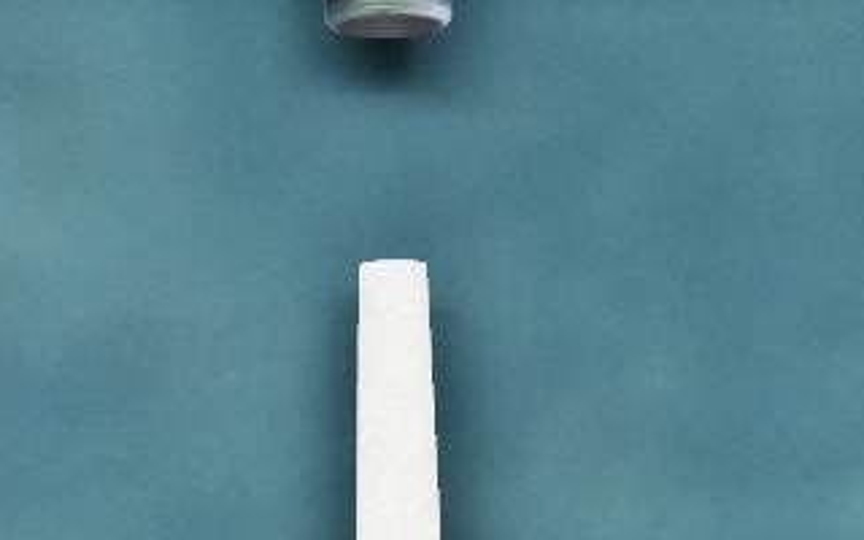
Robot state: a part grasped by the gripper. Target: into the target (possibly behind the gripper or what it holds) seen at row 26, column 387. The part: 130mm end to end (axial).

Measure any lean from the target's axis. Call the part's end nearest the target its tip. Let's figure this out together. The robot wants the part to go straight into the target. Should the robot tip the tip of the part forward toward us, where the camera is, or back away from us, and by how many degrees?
Forward toward us, 7 degrees.
